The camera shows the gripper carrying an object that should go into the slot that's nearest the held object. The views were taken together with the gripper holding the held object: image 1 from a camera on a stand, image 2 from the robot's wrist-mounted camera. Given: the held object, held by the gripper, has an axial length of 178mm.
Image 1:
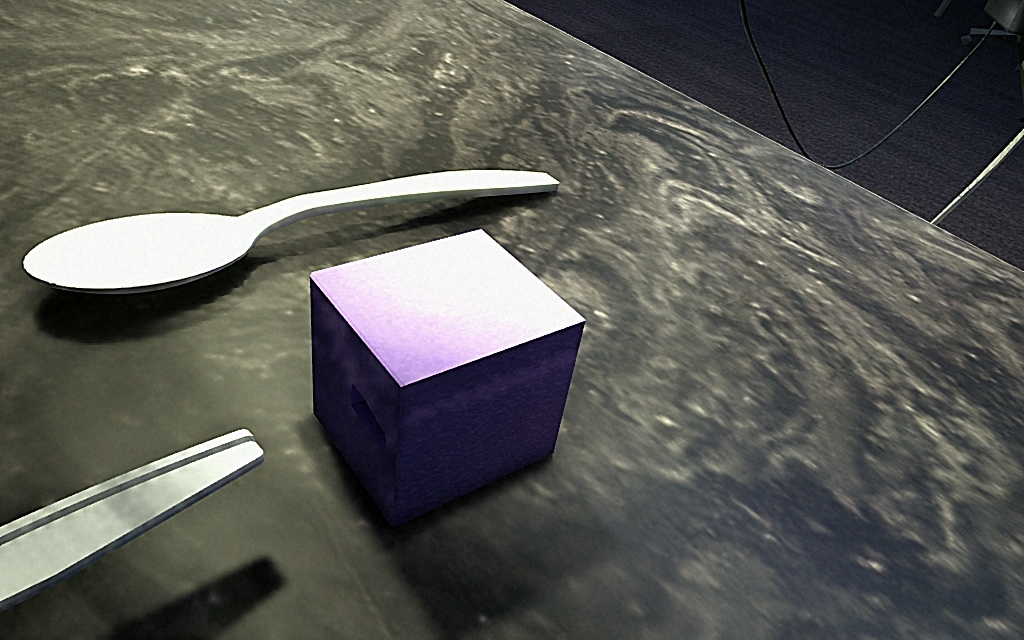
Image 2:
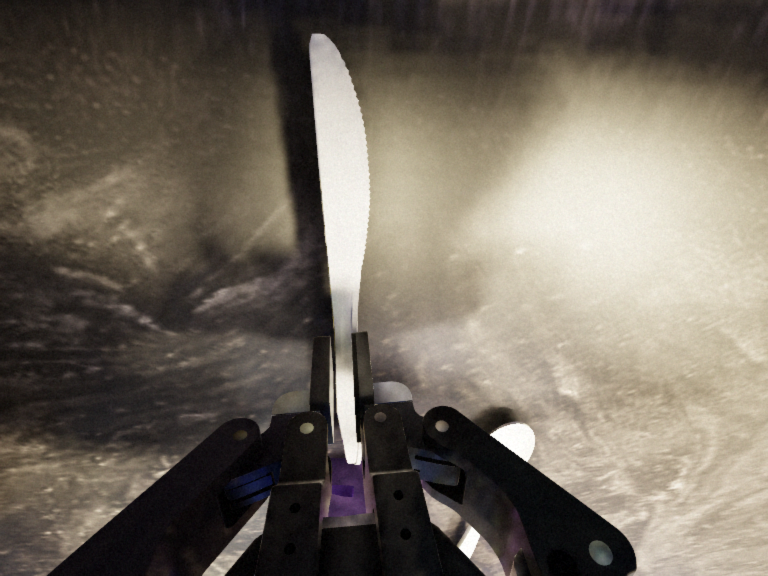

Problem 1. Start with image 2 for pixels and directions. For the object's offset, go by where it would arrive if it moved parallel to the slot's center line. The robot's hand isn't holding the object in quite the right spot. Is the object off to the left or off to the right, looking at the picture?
It's off to the right.

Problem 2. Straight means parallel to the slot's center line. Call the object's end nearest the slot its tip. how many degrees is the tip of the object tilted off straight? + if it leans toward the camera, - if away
-2°

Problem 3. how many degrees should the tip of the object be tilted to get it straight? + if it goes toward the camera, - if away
+2°

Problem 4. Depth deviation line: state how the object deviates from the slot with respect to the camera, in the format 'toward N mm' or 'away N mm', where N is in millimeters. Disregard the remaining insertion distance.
away 2 mm

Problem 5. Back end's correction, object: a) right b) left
a

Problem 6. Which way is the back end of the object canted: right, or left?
It's canted left.
